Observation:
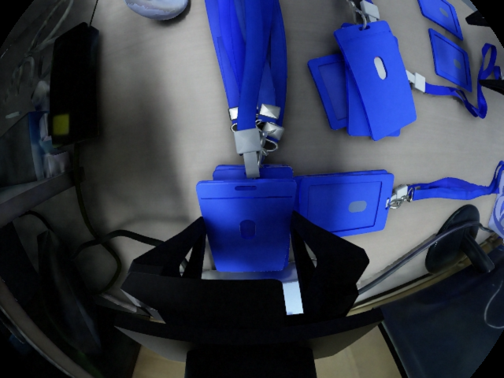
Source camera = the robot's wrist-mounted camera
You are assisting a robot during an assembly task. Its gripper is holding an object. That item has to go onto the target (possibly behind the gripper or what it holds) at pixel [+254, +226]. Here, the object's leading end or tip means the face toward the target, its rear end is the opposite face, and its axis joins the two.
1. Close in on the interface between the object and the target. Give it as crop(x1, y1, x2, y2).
crop(100, 90, 350, 340)
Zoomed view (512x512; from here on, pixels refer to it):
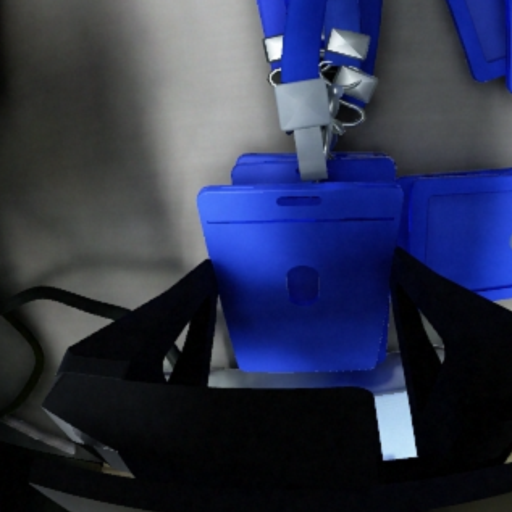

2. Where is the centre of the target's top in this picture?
(317, 278)

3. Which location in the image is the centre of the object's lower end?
(303, 295)

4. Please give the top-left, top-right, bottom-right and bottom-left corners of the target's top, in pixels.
(228, 164), (396, 156), (386, 364), (254, 370)

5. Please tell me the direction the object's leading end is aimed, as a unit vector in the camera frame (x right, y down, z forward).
[-0.01, -0.58, 0.82]

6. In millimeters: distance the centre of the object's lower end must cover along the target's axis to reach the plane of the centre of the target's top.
19.0 mm

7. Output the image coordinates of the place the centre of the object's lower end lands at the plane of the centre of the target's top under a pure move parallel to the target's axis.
(303, 273)

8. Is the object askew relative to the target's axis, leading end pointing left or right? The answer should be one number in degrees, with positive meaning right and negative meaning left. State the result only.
1

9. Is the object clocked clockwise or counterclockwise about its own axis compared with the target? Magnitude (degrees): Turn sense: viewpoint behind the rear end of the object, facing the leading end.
clockwise, 1°

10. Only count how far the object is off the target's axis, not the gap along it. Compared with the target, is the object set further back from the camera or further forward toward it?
Further forward

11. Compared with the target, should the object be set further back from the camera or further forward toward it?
Further back

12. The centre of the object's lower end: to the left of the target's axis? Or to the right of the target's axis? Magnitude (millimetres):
left, 6.2 mm

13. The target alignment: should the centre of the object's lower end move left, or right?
right

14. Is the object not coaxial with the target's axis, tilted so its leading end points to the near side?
yes

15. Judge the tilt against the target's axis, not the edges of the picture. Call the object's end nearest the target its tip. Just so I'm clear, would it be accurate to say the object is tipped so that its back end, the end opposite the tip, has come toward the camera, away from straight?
No
